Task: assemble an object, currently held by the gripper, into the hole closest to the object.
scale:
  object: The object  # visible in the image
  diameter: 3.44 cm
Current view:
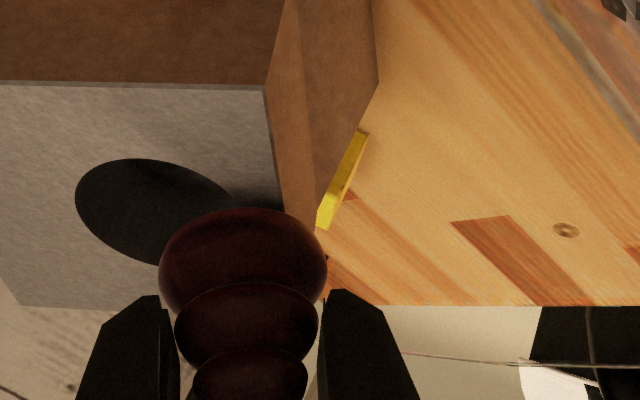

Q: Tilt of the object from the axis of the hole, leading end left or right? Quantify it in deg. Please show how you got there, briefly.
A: Leading end at (241, 246)
30 mm back along its center line: (250, 378)
If it were straight, that would be at (213, 376)
The difference has a component of 36.7 px right
At about 5.41 px/mm, that's 36.7 / 5.41 = 6.8 mm
Its tail end leans asin(6.8 / 30) = 13° that way, so its leading end points left
So: 13° left
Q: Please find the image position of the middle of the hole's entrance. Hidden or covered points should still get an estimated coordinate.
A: (161, 218)
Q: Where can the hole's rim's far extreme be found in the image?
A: (153, 265)
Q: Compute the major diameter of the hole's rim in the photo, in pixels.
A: 178
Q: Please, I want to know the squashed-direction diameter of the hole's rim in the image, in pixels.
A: 103
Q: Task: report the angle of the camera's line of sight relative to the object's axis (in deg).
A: 55
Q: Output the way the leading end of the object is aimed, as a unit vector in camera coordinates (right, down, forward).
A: [-0.12, -0.78, 0.61]
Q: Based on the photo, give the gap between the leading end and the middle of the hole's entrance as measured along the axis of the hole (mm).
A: 3.3
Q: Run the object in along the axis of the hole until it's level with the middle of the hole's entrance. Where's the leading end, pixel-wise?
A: (244, 233)
